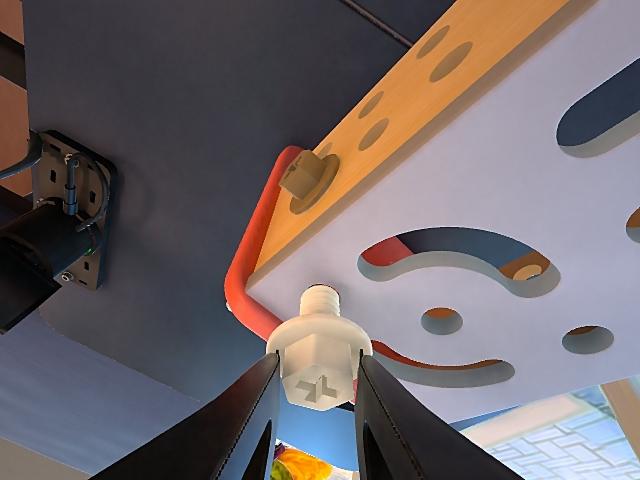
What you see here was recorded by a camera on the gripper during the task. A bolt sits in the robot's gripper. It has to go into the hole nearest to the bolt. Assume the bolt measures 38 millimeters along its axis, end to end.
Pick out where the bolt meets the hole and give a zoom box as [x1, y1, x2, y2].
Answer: [240, 220, 420, 400]
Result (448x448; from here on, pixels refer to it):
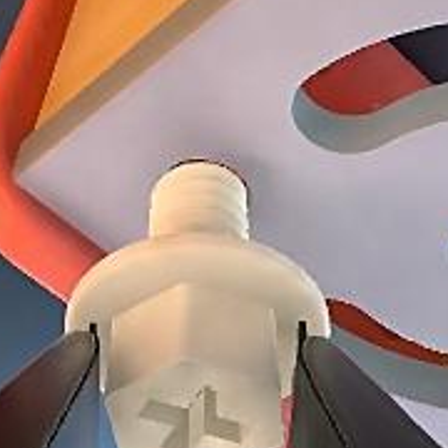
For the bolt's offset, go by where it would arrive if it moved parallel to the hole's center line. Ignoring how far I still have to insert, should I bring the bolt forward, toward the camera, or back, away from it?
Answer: I should bring it back.
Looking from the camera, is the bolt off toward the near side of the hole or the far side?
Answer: Near side
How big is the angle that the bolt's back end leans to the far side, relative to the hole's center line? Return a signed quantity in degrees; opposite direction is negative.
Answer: -4.8
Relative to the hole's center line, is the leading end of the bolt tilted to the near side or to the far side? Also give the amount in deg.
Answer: Far side, 4.8 degrees
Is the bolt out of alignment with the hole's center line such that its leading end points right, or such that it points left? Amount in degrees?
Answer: Left, 10.3 degrees
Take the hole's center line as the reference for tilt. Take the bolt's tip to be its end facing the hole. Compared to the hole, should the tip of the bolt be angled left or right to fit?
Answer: Right.
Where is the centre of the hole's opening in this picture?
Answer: (205, 195)
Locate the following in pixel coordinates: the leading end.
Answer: (201, 188)
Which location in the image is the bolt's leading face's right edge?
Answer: (243, 195)
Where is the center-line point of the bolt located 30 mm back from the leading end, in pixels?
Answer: (200, 358)
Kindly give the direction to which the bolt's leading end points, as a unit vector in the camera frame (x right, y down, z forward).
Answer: [0.01, -0.54, 0.84]
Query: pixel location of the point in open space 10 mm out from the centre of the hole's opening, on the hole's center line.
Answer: (193, 241)
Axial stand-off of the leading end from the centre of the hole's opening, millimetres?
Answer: 5.5 mm
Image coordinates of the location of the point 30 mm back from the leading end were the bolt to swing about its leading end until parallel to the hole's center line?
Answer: (153, 360)
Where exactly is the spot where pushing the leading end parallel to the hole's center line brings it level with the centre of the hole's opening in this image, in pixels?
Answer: (208, 164)
